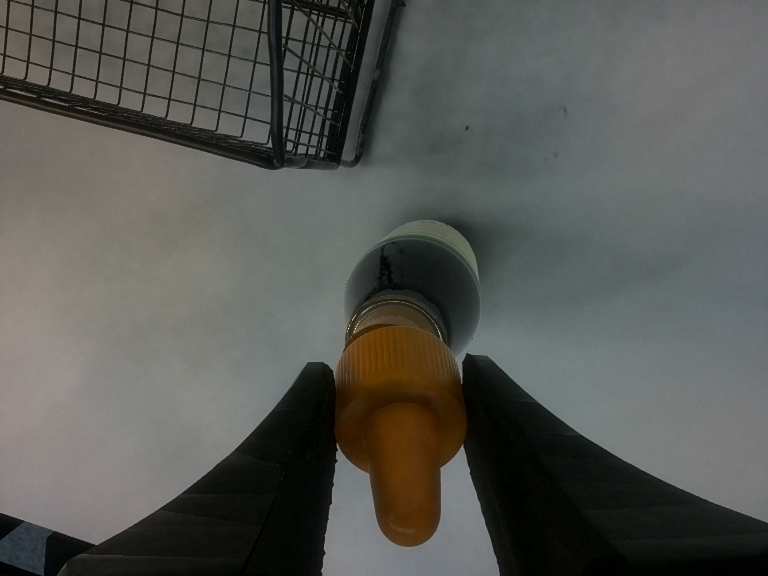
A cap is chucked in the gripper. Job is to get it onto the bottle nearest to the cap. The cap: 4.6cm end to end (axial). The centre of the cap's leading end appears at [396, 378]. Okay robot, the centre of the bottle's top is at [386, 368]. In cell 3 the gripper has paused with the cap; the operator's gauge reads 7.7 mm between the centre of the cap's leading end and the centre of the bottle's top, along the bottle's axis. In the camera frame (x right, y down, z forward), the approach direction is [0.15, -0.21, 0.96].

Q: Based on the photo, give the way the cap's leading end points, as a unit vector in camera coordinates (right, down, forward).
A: [-0.03, -0.43, 0.90]

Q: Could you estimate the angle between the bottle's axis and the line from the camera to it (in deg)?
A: 23°

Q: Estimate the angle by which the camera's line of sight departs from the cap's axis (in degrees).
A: 36°

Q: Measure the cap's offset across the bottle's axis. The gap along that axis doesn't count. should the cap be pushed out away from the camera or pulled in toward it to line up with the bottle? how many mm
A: pushed out away from the camera, 2 mm

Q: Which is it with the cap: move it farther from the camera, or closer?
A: Move it farther from the camera, 2 mm.

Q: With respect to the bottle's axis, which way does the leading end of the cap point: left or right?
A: left

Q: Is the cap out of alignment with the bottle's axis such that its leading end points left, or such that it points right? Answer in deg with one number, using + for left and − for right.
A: +14

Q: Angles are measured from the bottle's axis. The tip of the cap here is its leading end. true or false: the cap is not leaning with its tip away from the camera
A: true

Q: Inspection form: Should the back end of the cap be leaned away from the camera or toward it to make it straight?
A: The back end should be leaned 9° toward the camera.
